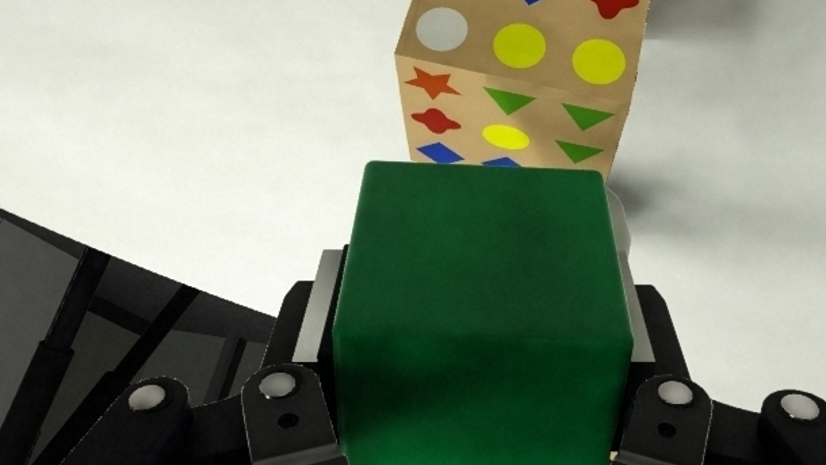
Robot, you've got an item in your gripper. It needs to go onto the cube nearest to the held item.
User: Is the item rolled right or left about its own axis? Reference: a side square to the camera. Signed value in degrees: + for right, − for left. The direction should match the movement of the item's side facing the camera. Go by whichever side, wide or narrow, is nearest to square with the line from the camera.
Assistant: +2
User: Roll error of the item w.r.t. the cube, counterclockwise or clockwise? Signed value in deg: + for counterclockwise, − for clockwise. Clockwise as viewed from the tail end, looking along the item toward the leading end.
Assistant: +1
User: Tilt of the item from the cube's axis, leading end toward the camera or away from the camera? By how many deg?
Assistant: Away, 31 degrees
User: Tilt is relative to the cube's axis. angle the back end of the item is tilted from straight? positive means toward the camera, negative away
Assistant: +31°
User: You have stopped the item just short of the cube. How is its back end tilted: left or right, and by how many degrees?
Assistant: Right, 9°
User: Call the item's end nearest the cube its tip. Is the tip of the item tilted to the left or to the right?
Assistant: The tip is tilted to the left.
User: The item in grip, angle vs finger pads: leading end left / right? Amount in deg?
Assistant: 0 degrees
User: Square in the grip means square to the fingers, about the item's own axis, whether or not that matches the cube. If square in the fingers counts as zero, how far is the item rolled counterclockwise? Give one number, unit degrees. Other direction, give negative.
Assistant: -1
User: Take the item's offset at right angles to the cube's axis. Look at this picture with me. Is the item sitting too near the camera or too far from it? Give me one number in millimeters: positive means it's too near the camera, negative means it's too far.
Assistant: +6 mm
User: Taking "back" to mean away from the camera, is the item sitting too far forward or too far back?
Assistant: too far forward
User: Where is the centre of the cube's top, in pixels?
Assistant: [506, 136]
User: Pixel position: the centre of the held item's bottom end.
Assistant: [479, 252]
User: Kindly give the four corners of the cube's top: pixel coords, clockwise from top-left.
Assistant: [391, 56], [633, 105], [600, 202], [408, 161]
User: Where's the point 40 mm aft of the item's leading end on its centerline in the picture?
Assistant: [477, 392]
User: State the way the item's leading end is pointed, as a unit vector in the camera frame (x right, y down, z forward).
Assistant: [0.00, -0.57, 0.82]
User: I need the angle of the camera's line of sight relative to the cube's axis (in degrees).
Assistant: 63 degrees
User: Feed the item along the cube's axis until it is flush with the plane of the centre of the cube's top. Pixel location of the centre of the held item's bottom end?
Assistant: [509, 126]
